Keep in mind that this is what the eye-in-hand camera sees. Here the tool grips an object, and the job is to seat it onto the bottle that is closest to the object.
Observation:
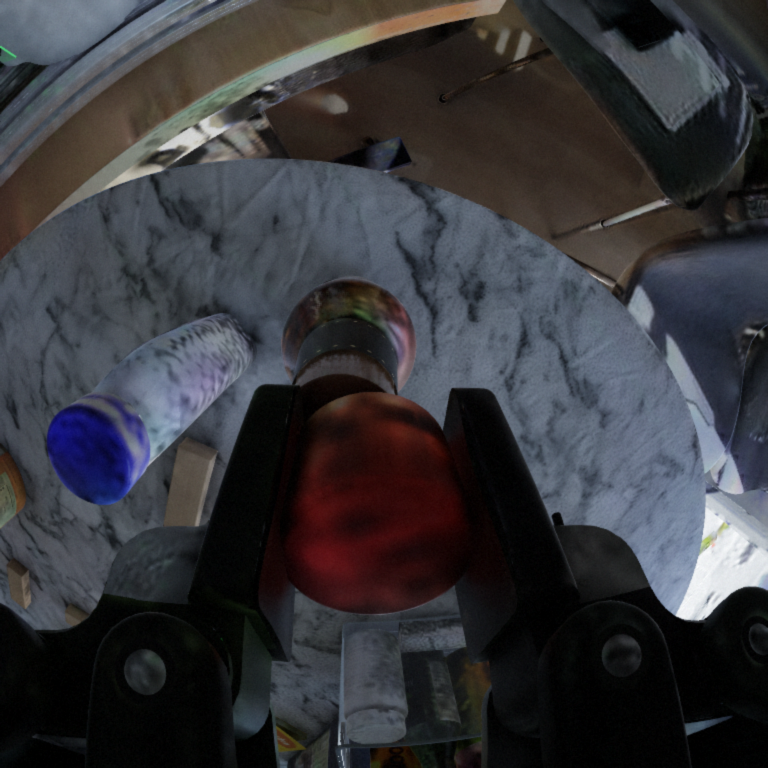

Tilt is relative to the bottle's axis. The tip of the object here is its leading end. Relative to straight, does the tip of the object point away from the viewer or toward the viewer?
toward
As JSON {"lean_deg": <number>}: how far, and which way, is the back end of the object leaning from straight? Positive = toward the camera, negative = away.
{"lean_deg": -6}
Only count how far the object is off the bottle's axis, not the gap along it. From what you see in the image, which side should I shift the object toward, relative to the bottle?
The left
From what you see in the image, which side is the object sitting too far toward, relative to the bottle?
The right
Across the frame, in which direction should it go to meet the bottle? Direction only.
left
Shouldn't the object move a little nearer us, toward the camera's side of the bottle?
Yes
